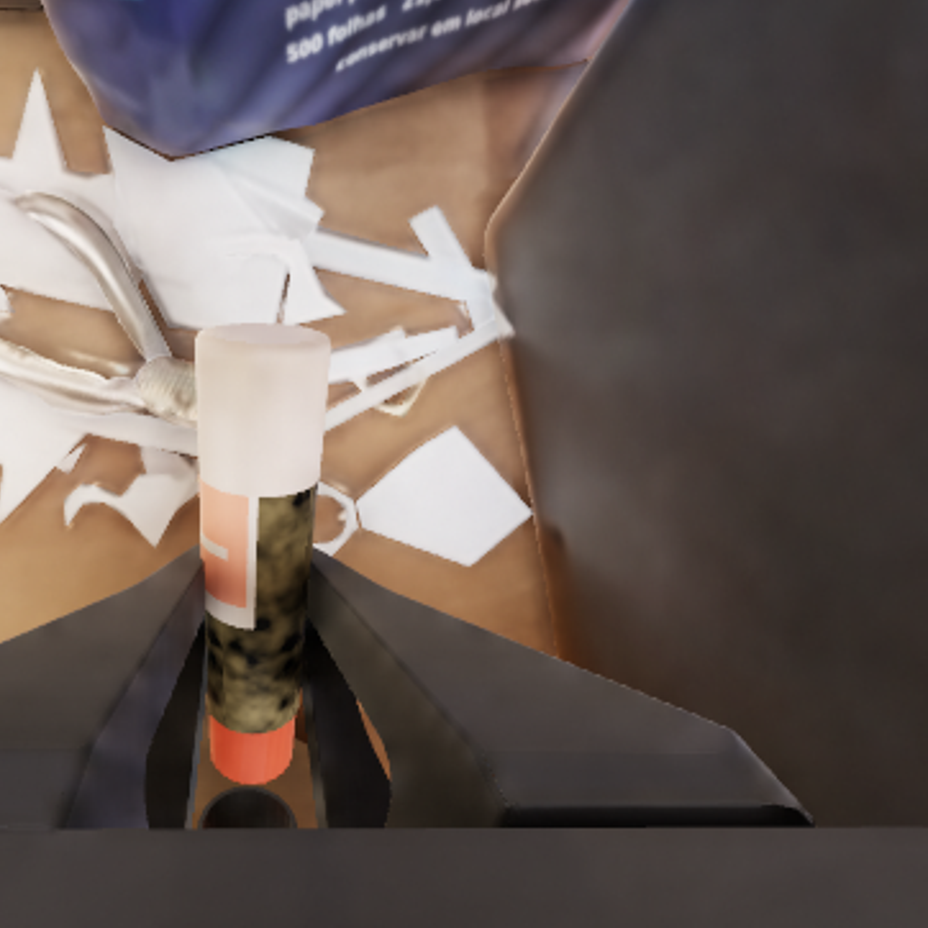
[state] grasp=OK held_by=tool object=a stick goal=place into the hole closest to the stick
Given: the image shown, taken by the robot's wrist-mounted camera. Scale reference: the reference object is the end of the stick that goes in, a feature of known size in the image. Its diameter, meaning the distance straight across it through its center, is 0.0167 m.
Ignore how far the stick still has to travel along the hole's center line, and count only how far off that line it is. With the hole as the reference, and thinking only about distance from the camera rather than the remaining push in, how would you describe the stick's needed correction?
Closer to the camera
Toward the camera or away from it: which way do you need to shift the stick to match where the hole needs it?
Toward
